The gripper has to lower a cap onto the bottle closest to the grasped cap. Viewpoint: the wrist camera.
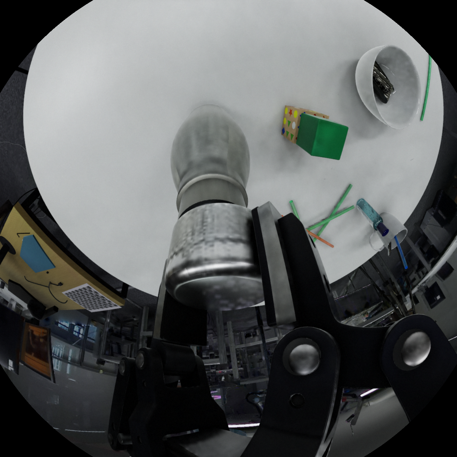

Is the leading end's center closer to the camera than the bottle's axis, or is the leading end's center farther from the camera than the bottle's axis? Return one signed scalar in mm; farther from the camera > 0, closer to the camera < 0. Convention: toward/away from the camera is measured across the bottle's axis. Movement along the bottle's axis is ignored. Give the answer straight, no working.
0.3
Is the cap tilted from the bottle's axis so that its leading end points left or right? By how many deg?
3.3° right
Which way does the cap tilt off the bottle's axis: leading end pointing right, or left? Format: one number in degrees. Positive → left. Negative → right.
-3.3
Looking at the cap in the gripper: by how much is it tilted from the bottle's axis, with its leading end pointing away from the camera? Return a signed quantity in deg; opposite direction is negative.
-5.2
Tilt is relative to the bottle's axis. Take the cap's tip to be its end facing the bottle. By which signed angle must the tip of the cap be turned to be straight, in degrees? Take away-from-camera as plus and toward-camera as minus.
+5.2°
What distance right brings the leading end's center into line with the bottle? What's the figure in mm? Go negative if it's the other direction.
-2.5
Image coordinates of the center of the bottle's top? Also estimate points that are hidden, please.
(213, 230)
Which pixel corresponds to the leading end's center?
(220, 237)
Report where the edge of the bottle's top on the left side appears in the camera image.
(176, 233)
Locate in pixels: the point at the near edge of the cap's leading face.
(217, 200)
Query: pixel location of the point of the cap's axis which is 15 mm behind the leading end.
(221, 268)
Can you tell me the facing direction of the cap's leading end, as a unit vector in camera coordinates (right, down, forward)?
[-0.04, -0.74, 0.67]
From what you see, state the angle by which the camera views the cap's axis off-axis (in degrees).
50.4
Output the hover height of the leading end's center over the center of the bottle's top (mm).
3.7
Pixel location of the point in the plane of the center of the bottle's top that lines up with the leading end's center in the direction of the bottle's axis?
(219, 230)
